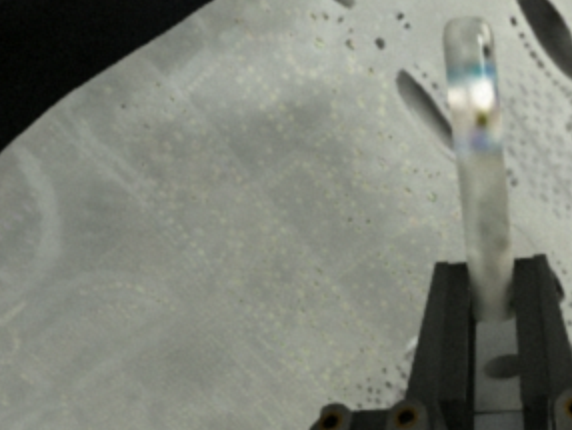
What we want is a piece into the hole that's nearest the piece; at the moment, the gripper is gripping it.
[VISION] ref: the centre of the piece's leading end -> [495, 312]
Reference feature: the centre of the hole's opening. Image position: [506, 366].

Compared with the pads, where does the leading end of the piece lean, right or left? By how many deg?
0°

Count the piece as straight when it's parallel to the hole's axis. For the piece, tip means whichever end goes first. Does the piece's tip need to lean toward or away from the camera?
It needs to lean toward the camera.

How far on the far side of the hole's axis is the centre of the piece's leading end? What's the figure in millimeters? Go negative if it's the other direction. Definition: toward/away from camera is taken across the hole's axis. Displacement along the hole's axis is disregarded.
+1.0
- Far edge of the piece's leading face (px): [493, 302]
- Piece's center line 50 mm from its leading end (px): [482, 178]
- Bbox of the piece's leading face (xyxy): [472, 302, 518, 323]
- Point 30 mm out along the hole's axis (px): [492, 292]

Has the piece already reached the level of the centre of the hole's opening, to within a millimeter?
No
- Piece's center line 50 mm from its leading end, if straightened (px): [471, 178]
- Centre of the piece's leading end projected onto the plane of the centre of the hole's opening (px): [505, 364]
